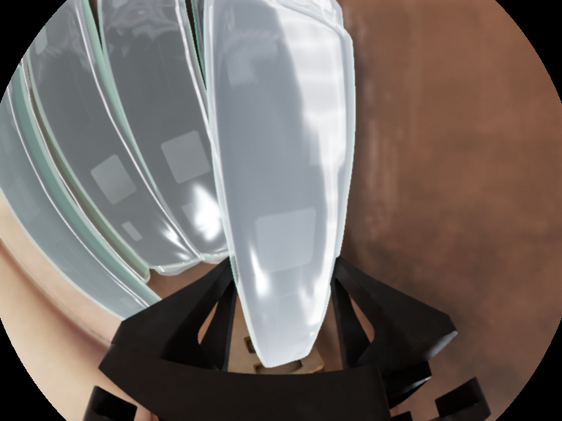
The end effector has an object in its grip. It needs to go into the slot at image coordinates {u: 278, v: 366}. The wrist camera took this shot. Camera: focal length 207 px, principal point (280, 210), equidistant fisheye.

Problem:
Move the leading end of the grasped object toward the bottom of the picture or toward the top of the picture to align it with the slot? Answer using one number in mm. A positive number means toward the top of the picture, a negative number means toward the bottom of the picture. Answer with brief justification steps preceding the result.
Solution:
Leading end at (284, 354), slot at (278, 366)
Gap along the axis ≈ 15.0 mm
Pushed straight in, it lands at (285, 357)
Its miss has a component of 9.5 px toward the top of the picture
Scale that way ≈ 0.82 px/mm
Offset = 9.5 / 0.82 = 11.6 mm
Answer: -11.6
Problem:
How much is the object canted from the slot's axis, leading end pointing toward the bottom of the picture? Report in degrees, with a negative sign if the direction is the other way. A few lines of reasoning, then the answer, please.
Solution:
Leading end at (284, 354)
50 mm back along its center line: (284, 334)
If it were straight, that would be at (280, 341)
The difference has a component of 6.9 px toward the top of the picture
At about 1.05 px/mm, that's 6.9 / 1.05 = 6.6 mm
Its rear end leans asin(6.6 / 50) = 8° that way, so its leading end points toward the bottom of the picture
Answer: +8
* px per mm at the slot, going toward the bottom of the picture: 0.8
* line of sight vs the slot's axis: 11°
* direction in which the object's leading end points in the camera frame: [0.02, 0.87, 0.49]
